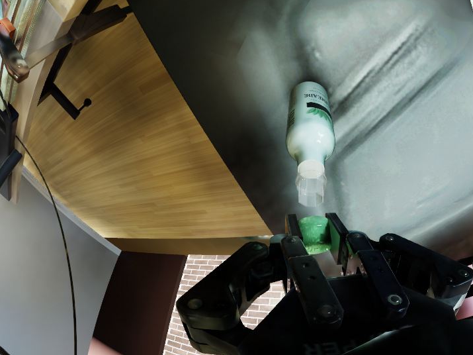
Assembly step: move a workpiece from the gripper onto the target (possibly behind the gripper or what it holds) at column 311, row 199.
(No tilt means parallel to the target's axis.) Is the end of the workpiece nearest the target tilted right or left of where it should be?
left

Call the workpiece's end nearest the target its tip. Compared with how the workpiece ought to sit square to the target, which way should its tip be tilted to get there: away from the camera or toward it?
Away from the camera
